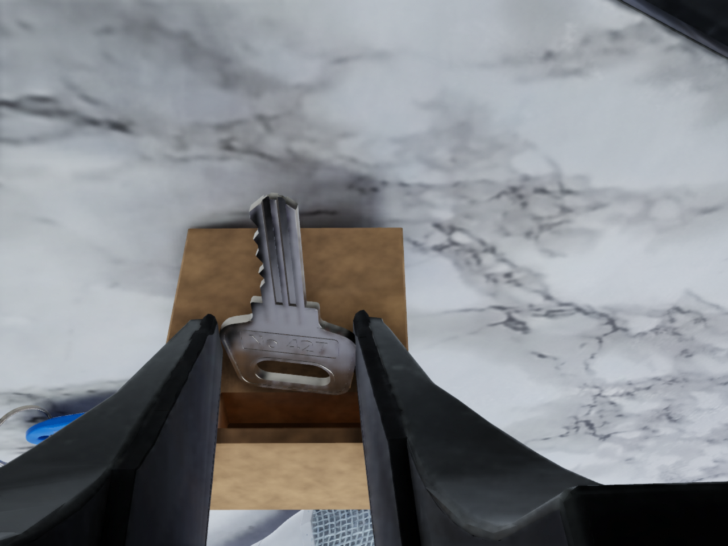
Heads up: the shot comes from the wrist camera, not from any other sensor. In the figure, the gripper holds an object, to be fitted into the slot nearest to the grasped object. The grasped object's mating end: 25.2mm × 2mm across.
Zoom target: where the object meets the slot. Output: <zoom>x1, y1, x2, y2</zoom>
<zoom>90, 80, 480, 470</zoom>
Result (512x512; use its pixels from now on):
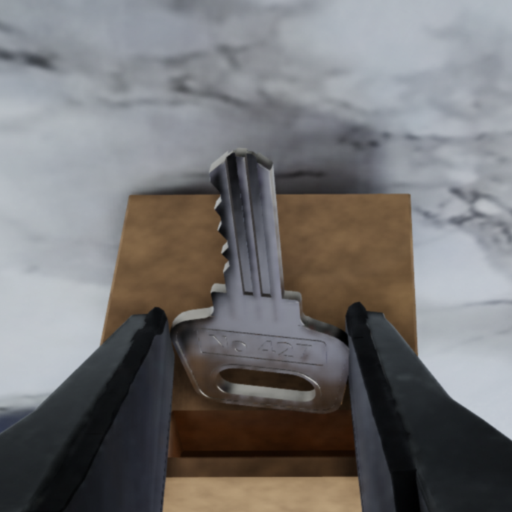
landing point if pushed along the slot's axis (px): [270, 410]
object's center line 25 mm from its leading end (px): [256, 298]
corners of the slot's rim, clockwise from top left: [169, 410], [374, 409], [374, 456], [163, 457]

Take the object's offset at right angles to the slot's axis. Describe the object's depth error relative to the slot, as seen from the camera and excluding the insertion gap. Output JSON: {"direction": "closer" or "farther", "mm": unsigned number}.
{"direction": "farther", "mm": 4}

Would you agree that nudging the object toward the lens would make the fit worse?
No
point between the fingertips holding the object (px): [258, 300]

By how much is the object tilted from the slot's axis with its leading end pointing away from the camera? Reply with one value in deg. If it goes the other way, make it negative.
-1

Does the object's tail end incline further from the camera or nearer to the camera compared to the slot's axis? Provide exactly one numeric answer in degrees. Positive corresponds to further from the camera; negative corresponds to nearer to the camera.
1
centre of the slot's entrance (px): [270, 433]
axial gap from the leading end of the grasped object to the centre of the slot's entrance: 2 mm
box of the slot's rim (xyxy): [163, 409, 374, 457]

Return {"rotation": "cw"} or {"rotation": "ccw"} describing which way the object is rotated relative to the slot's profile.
{"rotation": "cw"}

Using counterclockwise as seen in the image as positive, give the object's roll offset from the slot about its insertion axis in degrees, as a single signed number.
-8

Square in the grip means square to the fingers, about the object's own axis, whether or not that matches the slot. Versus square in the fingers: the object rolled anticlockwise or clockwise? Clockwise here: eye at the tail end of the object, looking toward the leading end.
clockwise
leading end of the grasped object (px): [269, 403]
